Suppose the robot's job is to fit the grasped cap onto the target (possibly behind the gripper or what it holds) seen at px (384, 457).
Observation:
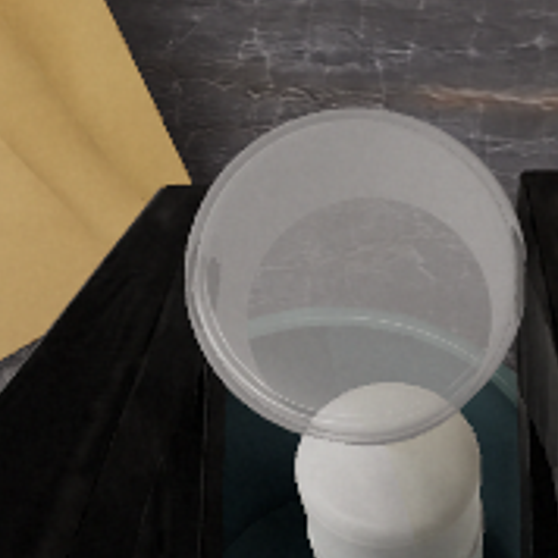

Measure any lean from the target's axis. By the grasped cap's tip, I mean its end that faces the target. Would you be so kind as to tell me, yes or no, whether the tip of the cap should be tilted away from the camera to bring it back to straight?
No

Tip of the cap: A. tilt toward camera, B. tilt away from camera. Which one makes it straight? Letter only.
A

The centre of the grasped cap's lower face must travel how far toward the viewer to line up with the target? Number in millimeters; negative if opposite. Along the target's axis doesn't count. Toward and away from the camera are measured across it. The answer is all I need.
0.4
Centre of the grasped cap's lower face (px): (368, 316)
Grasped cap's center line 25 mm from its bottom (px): (355, 274)
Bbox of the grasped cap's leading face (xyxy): [238, 191, 499, 445]
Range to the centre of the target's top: 13.1 cm
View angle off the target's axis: 25°
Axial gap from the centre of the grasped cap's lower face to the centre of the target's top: 31.9 mm
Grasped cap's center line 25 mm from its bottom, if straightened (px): (348, 145)
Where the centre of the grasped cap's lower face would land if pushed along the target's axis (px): (385, 454)
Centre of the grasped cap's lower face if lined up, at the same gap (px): (366, 319)
